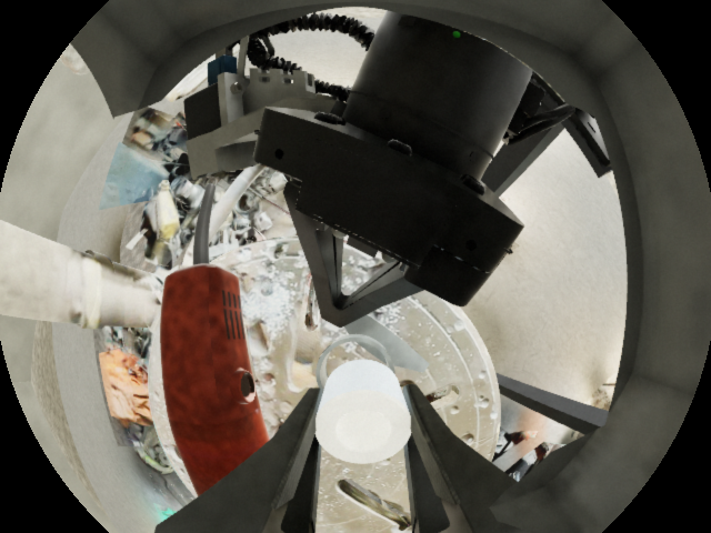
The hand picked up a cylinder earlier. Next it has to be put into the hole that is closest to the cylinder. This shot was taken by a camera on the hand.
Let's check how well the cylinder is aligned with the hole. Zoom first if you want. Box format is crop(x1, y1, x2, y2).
crop(280, 300, 420, 440)
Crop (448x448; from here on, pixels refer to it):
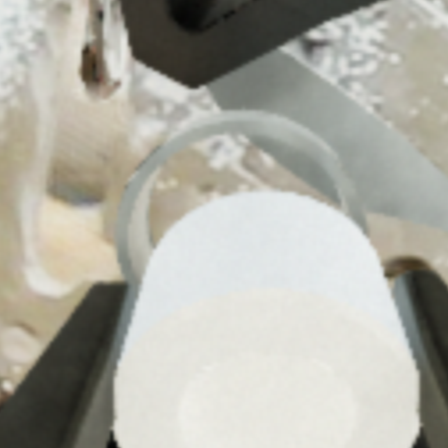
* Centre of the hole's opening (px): [240, 243]
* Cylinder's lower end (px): [263, 294]
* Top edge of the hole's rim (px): [240, 133]
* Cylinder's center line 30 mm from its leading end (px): [266, 413]
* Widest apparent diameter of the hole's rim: 225 px
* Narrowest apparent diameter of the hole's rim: 211 px
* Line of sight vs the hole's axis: 13°
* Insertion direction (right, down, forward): [0.03, 0.21, 0.98]
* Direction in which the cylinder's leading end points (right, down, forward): [0.01, 0.01, 1.00]
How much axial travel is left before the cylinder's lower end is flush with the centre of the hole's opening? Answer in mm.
Can't tell exactly when looking along the axis: roughly 6 to 20 mm. A look from the side would help.
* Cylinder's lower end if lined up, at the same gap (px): [238, 256]
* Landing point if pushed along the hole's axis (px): [264, 278]
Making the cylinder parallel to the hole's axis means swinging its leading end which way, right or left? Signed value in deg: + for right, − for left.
1
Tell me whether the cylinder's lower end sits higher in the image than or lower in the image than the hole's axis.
Lower
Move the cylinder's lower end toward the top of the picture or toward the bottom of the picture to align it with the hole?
Up
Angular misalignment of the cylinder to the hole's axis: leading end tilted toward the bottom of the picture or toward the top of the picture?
Up
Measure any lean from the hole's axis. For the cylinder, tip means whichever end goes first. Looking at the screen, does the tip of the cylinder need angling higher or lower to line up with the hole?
Lower
